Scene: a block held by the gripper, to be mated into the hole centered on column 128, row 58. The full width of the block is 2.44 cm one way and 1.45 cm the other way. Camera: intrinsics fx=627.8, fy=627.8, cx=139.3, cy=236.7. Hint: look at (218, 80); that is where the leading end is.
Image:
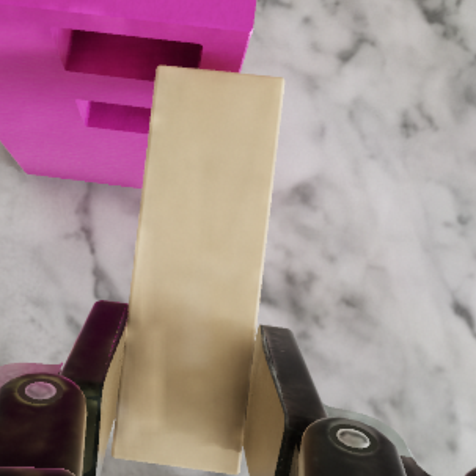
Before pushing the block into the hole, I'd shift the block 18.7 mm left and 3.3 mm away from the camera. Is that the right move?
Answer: Not yet. Swing the block's back end 9° toward the camera, pivoting on its leading end. Then make that move, and slide it straight in.

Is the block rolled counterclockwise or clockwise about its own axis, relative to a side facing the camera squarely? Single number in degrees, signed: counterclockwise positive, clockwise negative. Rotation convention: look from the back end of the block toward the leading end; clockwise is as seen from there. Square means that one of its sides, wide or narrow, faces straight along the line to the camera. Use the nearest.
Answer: -2
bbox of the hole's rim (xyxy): [49, 26, 203, 86]
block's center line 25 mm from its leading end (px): (203, 204)
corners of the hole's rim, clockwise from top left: (49, 26), (203, 44), (197, 86), (65, 70)
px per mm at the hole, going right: 4.8
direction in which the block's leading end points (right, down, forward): [0.12, -0.99, 0.01]
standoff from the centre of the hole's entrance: 3.5 mm
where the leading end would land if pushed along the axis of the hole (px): (220, 63)
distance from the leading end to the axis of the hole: 19.0 mm
